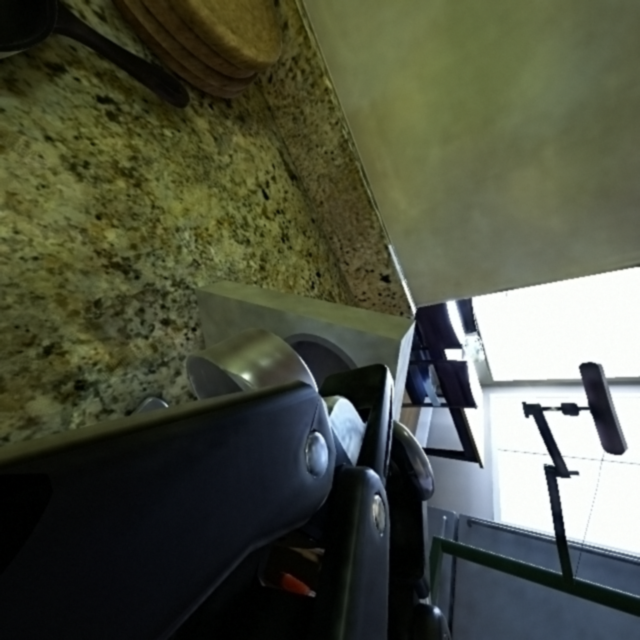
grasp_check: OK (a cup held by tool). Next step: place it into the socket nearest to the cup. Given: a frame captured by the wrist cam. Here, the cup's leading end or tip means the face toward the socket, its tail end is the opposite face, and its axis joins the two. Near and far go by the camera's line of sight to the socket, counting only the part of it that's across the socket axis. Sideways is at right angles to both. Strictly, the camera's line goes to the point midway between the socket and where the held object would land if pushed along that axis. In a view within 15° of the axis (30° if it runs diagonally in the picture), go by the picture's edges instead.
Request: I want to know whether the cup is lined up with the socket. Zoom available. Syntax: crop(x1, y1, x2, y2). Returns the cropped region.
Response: crop(150, 140, 470, 460)
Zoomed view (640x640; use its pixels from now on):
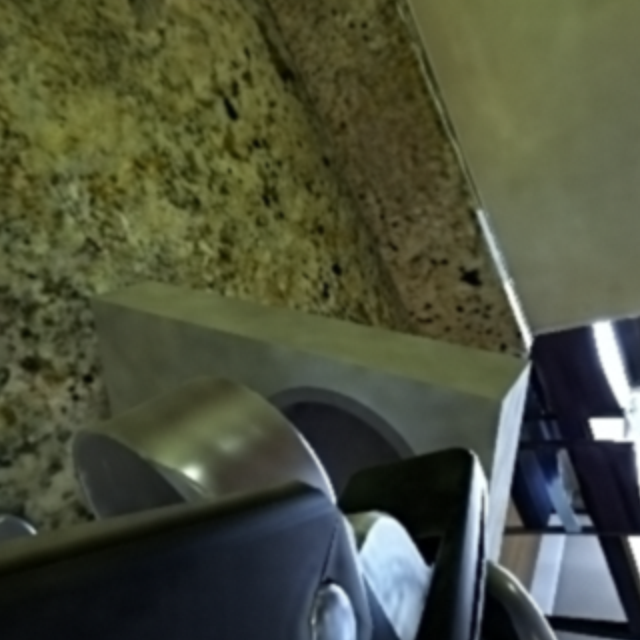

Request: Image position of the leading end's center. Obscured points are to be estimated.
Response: [254, 469]

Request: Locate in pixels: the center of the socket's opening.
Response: [332, 491]

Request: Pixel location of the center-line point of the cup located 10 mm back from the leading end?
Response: [230, 490]

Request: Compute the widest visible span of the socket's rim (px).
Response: 200 px

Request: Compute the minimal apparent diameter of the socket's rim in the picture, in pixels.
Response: 135 px

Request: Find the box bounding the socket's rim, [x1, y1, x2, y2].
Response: [255, 401, 422, 575]

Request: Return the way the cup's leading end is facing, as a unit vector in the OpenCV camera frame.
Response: [0.59, -0.45, 0.67]

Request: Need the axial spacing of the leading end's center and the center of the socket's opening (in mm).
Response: 32.5 mm

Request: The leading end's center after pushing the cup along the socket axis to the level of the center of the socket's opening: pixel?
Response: [315, 422]

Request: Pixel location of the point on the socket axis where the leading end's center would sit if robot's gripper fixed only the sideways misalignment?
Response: [276, 547]

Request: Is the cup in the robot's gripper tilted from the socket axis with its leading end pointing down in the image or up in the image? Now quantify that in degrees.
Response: Up, 1 deg

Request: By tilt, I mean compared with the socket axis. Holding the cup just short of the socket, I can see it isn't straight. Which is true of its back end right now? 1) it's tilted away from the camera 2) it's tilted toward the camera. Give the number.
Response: 1

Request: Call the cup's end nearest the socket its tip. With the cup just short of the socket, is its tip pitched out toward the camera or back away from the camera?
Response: Out toward the camera

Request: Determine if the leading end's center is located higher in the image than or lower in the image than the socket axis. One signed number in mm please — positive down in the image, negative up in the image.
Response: -22.0

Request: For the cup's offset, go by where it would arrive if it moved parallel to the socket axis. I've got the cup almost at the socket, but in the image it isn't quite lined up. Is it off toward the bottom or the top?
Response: top
